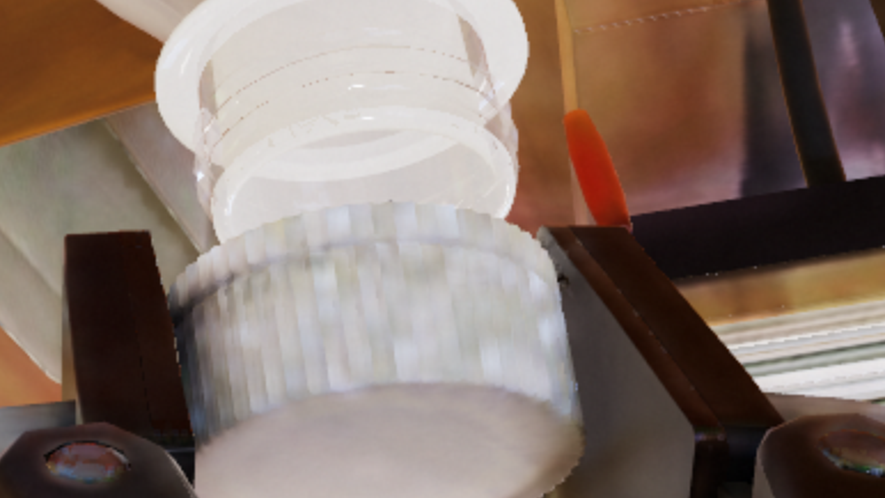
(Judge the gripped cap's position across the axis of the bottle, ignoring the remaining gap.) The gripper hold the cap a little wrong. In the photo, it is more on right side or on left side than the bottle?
Left side
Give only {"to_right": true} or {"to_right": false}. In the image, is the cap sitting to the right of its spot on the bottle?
{"to_right": false}
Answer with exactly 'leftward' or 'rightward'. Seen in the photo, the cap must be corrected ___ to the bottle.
rightward
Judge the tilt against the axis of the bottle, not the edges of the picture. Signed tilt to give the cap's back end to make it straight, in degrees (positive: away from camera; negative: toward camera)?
-2°
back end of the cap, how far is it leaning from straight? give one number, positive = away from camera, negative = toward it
+2°
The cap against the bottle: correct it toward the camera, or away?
away
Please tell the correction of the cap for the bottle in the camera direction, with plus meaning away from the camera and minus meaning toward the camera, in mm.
+5 mm
